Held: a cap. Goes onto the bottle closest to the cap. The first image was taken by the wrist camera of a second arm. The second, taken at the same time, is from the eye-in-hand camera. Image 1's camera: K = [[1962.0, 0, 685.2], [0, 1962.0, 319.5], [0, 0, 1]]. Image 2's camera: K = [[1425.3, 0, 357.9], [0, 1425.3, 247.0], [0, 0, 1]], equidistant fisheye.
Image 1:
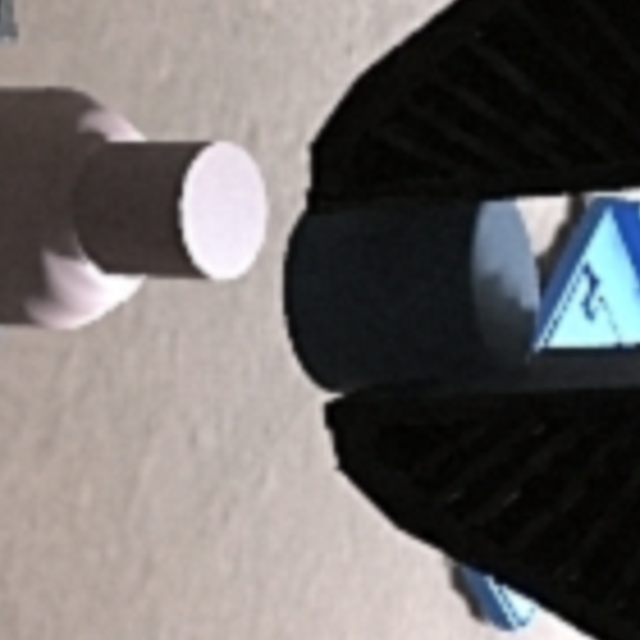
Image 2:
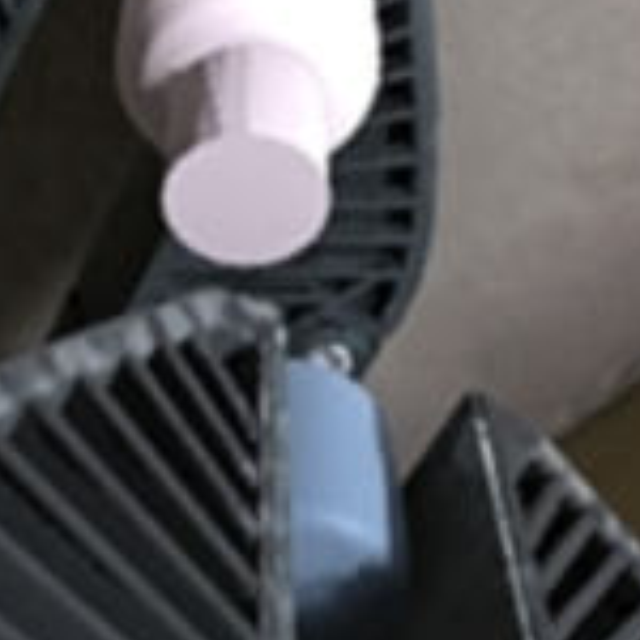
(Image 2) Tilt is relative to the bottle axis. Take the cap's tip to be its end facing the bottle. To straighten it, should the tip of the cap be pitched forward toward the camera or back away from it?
The tip should be pitched forward toward the camera.
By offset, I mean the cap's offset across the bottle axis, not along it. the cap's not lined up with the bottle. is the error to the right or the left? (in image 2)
to the right
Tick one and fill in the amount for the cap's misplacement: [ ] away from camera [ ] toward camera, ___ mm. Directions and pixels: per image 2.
Away from camera, 9 mm
